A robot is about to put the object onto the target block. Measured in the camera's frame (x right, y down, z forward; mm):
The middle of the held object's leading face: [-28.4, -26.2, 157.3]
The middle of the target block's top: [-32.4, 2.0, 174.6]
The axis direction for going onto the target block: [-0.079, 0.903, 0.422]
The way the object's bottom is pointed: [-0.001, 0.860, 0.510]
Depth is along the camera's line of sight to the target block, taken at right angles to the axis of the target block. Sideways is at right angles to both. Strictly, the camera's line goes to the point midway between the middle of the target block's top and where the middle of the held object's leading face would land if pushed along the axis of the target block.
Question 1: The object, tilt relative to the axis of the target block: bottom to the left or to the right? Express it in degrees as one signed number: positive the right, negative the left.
5
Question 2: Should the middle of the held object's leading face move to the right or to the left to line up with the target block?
Left
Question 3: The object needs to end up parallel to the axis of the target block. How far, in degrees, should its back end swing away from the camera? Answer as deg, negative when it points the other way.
5
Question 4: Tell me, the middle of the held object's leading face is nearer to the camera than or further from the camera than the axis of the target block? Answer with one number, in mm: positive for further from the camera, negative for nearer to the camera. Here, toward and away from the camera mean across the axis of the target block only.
-3.9
